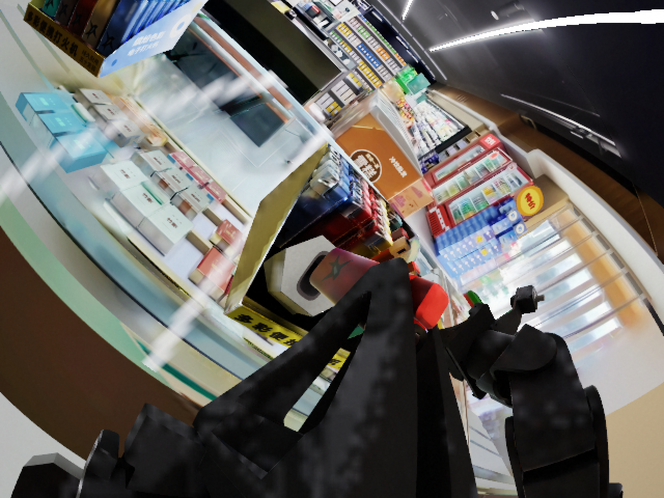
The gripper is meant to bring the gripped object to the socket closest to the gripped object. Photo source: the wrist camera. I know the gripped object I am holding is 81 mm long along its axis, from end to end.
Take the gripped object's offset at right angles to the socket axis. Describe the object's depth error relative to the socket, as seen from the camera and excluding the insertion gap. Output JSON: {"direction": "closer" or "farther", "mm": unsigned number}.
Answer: {"direction": "closer", "mm": 3}
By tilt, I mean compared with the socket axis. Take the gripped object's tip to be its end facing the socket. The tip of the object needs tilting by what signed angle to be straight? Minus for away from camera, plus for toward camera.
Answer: +5°
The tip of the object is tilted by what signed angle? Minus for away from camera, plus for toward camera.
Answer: -5°
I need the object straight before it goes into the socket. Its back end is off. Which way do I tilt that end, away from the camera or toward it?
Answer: Away from the camera.
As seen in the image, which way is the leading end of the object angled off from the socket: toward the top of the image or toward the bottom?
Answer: top
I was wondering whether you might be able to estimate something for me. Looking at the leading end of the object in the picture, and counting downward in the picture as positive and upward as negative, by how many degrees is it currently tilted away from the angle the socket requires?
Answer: -15°
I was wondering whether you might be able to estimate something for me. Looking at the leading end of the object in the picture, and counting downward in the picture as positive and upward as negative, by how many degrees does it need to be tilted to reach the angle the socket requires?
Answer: +15°
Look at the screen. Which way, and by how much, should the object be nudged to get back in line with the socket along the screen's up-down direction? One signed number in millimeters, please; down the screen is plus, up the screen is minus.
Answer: +3 mm
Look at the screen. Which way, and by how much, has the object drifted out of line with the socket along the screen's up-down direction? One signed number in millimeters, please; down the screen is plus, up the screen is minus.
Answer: -3 mm
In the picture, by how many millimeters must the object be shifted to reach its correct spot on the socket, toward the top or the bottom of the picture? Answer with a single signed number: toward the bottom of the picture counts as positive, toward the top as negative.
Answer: +3 mm
